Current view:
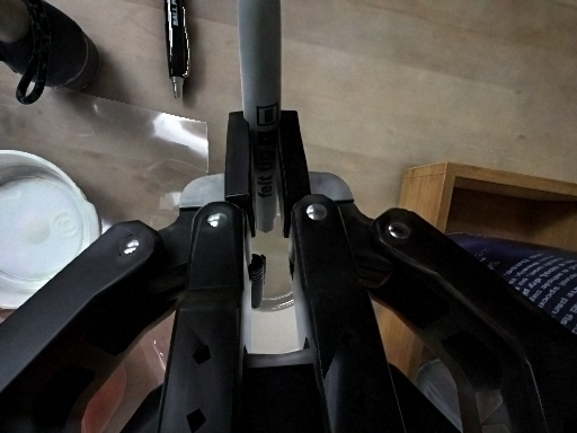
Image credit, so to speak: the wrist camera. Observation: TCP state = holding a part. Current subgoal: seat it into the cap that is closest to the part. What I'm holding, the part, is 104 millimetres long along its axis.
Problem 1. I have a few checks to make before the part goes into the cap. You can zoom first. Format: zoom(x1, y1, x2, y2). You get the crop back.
zoom(190, 170, 340, 320)
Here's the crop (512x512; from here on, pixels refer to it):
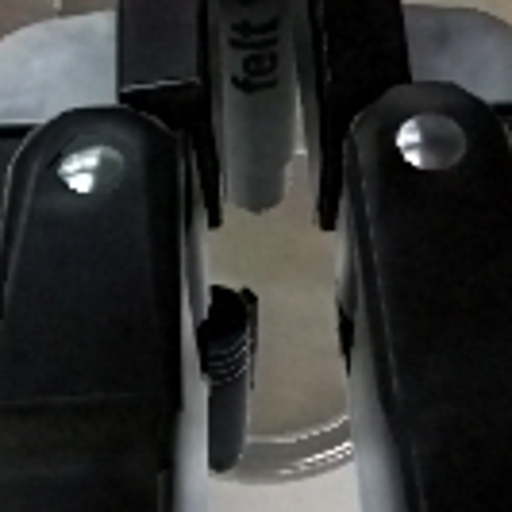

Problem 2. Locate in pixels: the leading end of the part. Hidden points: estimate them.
[257, 211]

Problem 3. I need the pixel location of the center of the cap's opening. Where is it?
[212, 313]

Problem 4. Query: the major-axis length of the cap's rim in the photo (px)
66 px

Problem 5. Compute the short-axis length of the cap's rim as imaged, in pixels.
55 px

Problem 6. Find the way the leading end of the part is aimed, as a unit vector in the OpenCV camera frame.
[-0.04, 0.58, 0.81]

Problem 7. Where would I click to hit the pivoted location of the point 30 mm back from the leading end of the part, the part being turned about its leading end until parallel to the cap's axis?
[255, 57]

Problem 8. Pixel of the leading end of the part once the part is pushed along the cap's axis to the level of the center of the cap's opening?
[258, 320]

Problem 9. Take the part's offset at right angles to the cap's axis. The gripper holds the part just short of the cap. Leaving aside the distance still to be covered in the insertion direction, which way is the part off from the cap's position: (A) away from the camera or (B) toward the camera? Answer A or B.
B

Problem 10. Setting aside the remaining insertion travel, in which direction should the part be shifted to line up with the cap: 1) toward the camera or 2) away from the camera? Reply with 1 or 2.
2

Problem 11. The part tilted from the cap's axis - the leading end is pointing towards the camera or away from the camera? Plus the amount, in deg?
away, 7°

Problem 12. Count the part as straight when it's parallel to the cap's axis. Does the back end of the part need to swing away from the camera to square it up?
Yes

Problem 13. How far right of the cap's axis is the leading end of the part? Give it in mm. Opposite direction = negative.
8

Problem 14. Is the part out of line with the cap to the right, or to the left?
right

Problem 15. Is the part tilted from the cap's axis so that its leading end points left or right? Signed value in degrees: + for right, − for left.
1
